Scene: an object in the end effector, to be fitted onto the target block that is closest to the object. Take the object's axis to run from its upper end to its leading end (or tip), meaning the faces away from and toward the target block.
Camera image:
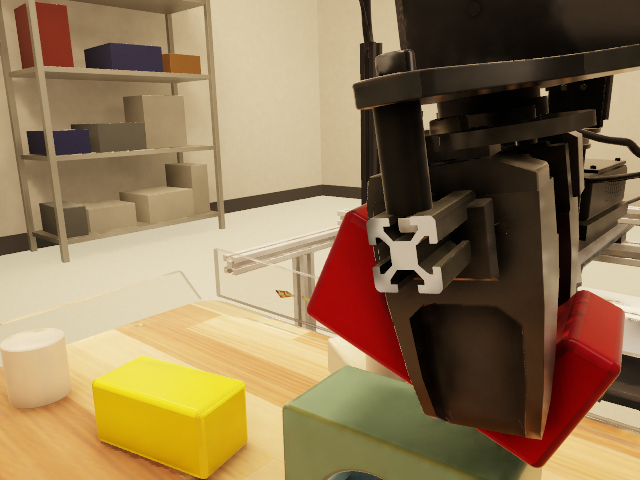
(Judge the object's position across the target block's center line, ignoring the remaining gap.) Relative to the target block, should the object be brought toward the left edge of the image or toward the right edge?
It should be brought toward the left edge.

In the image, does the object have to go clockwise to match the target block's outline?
Yes.

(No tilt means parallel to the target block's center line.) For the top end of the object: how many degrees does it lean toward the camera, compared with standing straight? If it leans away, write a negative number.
+11.5°

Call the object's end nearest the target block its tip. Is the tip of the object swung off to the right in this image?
No.

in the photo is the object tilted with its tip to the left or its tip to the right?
left

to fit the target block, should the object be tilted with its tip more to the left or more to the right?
right

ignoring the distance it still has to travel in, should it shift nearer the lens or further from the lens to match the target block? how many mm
further from the lens, 4.0 mm

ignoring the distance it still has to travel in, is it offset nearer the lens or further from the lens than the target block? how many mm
nearer the lens, 4.0 mm
